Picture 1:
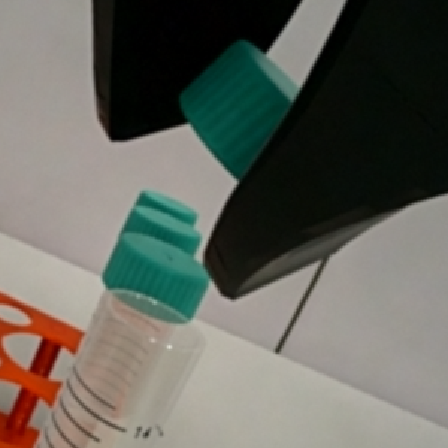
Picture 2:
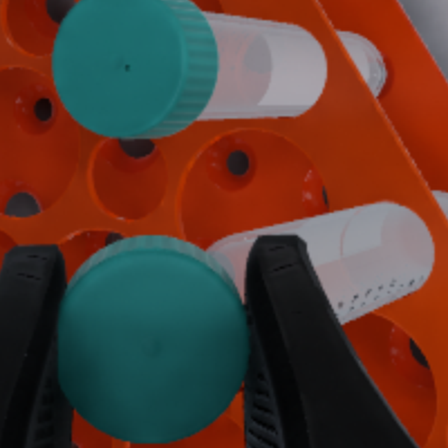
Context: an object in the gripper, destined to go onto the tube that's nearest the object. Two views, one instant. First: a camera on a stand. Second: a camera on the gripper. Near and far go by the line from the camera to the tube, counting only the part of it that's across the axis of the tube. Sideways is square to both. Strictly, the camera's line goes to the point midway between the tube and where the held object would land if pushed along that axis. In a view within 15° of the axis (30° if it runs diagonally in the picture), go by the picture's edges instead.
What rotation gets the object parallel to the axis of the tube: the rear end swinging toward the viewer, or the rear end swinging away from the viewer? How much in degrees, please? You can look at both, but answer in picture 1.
away, 13 deg
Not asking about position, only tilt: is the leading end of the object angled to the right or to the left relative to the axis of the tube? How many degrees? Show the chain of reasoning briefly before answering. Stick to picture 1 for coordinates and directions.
Leading end at [233, 149]
10 mm back along its center line: [293, 98]
If it were straight, that would be at [266, 80]
The difference has a component of 31.6 px to the right
At about 7.84 px/mm, that's 31.6 / 7.84 = 4.0 mm
Its rear end leans asin(4.0 / 10) = 24° that way, so its leading end points to the left
Answer: left, 24 deg
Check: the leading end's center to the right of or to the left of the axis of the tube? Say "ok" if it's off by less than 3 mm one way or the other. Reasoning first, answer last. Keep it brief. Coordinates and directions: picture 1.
Leading end at [233, 149], tube at [154, 318]
Gap along the axis ≈ 27.3 mm
Pushed straight on, it lands at [153, 317]
Its miss has a component of 0.5 px to the left
Scale that way ≈ 6.83 px/mm
Offset = 0.5 / 6.83 = 0.1 mm
Answer: ok
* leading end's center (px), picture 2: [151, 329]
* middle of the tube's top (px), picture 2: [247, 297]
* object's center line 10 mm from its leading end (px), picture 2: [150, 346]
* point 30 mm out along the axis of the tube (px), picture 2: [141, 333]
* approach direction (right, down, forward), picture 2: [0.43, -0.02, 0.90]
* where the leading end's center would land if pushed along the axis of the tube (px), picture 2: [246, 296]
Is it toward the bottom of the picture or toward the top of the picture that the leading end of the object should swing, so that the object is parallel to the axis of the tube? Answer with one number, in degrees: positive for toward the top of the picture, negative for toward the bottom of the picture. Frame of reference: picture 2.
-10
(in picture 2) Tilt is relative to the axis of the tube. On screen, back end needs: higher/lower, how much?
Higher, 10°
